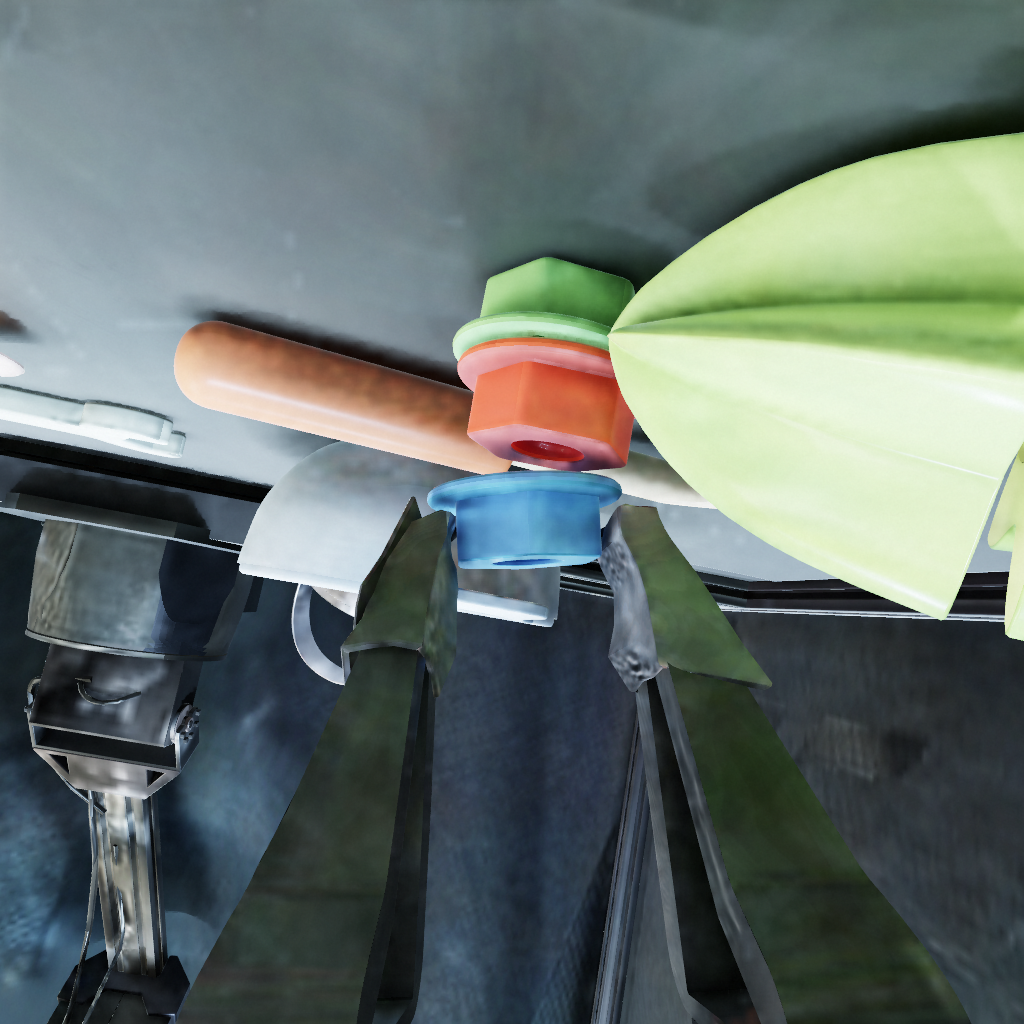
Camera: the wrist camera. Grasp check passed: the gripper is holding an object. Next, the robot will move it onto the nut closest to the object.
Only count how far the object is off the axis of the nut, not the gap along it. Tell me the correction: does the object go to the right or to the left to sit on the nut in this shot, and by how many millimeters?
To the right, 2.9 millimeters
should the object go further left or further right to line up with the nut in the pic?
further right
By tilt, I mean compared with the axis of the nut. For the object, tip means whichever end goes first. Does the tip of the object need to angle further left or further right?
Further right
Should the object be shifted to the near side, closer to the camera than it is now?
Yes
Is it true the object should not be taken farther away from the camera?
Yes
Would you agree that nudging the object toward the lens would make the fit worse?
No
